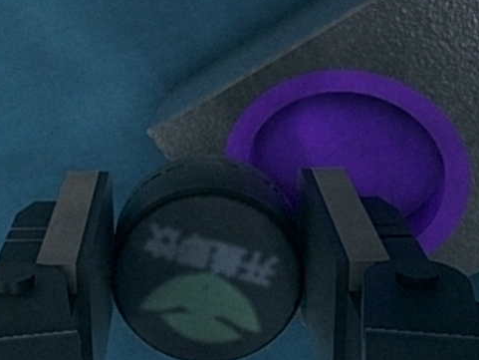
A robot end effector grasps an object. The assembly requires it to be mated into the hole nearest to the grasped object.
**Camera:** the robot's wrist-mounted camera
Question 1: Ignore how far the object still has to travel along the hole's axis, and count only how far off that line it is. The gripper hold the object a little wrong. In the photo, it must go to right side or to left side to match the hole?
Right side
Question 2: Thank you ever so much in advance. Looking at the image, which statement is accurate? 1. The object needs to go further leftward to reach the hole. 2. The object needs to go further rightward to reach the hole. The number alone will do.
2
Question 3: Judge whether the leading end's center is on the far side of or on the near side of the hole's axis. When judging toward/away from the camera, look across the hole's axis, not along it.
far side
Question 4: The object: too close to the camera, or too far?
Too far
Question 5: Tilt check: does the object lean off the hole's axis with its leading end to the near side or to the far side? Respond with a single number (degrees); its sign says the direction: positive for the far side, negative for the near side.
14
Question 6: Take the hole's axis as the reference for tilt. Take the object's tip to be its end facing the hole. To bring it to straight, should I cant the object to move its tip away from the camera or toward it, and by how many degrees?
Tip toward the camera, 14°
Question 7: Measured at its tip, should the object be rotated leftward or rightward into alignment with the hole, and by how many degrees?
Rightward, 9°
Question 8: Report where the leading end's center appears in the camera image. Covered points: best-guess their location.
(206, 240)
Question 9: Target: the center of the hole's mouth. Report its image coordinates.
(343, 179)
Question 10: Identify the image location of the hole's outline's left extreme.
(247, 155)
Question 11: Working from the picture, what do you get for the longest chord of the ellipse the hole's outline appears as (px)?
201 px
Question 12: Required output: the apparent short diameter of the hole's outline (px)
166 px
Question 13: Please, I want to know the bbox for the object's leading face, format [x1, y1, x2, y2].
[116, 154, 298, 320]
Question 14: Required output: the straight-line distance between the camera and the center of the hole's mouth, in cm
17.1 cm
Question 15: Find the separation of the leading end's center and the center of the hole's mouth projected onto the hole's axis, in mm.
16 mm
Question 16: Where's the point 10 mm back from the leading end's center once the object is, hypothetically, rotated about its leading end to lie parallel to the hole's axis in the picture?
(193, 277)
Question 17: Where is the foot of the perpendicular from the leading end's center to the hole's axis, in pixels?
(334, 234)
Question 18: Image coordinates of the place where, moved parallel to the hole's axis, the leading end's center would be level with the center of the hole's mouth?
(225, 186)
